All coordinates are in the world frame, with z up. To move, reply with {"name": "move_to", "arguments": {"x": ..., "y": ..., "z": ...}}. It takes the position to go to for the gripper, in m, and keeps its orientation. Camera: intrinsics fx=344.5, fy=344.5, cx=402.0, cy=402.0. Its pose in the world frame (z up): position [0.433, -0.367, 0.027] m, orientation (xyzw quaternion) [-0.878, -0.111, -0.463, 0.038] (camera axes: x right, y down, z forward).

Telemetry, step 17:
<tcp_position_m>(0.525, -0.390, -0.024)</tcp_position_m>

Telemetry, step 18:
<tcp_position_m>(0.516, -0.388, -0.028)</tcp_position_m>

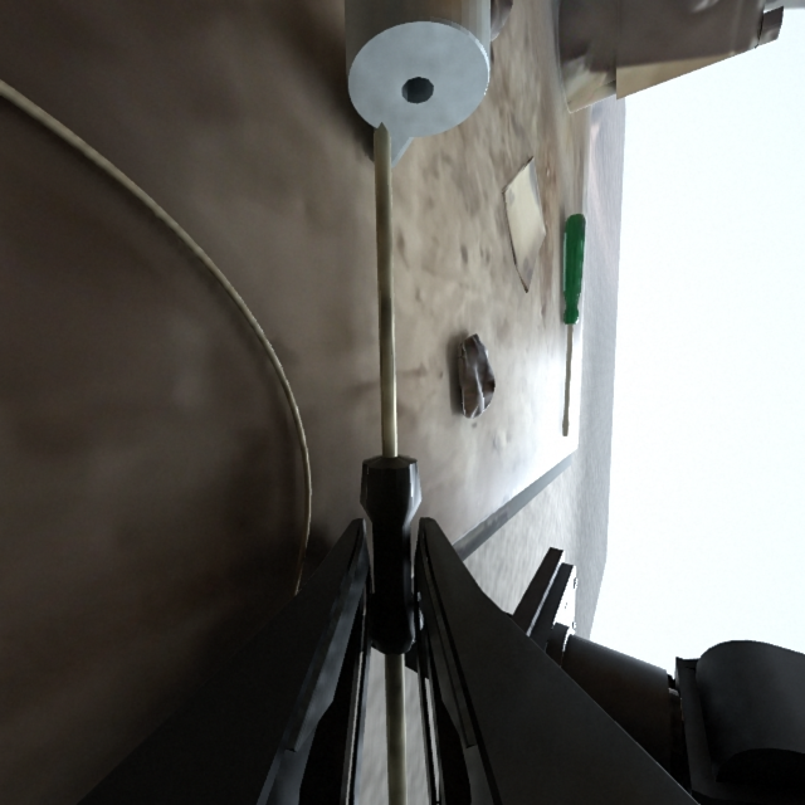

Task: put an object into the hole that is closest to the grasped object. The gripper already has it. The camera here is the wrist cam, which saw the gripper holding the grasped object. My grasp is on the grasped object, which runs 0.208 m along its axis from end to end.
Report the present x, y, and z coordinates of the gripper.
(0.516, -0.388, -0.028)

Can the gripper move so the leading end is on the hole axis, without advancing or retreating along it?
{"name": "move_to", "arguments": {"x": 0.519, "y": -0.387, "z": -0.020}}

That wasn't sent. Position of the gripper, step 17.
(0.525, -0.390, -0.024)
